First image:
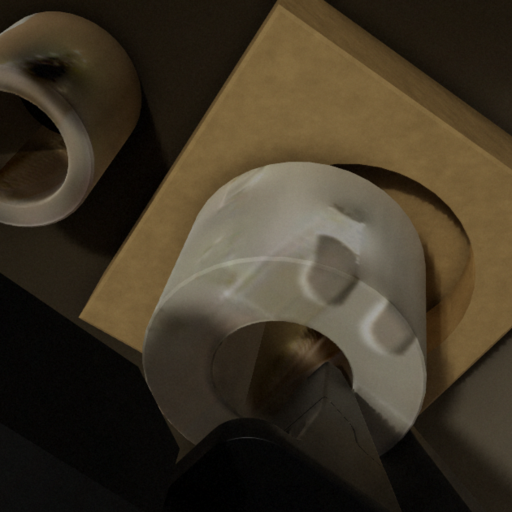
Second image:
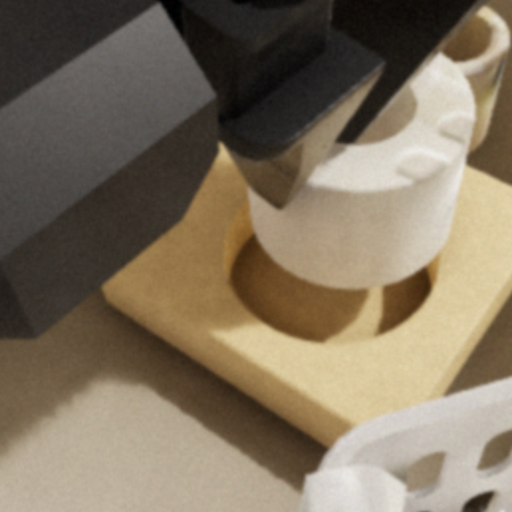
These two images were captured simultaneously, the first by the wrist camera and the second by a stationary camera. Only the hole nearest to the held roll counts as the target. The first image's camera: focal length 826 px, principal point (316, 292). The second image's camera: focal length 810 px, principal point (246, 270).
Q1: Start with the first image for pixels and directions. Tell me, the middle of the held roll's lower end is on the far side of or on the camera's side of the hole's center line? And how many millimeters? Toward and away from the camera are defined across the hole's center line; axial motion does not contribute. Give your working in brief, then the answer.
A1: The first image: leading end at (305, 270), hole at (349, 277)
The second image: leading end at (350, 206), hole at (330, 249)
Let g be the gap along the axis, d the offset away from the first image's camera, and s the offset to the right in the first image
s ≈ -11.5 mm
In the first image it looks -0.3 mm out along the axis: 0.55 g + 0.84 d + 0.04 s = -0.3
In the second image it looks 5.2 mm across the axis (right is positive): -1.0 d - 0.07 s = 5.2
Solving: g = 7.0 mm, d = -4.4 mm
So: 4.4 mm to the camera's side
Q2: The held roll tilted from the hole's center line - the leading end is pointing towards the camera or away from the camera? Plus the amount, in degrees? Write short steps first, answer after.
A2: Leading end at (305, 270)
30 mm back along its center line: (289, 344)
If it were straight, that would be at (290, 343)
The difference has a component of 1.0 px away from the camera
At about 3.56 px/mm, that's 1.0 / 3.56 = 0.3 mm
Its tail end leans asin(0.3 / 30) = 1° that way, so its leading end points towards the camera
So: 1° towards
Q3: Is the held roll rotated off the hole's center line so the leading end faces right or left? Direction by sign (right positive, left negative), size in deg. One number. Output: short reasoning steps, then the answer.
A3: Leading end at (305, 270)
30 mm back along its center line: (289, 344)
If it were straight, that would be at (290, 343)
The difference has a component of 1.2 px left
At about 4.52 px/mm, that's 1.2 / 4.52 = 0.3 mm
Its tail end leans asin(0.3 / 30) = 1° that way, so its leading end points right
So: +1
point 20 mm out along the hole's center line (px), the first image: (344, 322)
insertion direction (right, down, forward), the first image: [0.09, -0.56, 0.82]
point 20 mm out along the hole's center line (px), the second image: (332, 207)
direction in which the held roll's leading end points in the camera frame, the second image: [0.07, 0.57, 0.82]
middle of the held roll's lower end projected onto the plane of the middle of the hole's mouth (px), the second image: (349, 220)
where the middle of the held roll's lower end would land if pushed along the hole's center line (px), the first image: (308, 256)
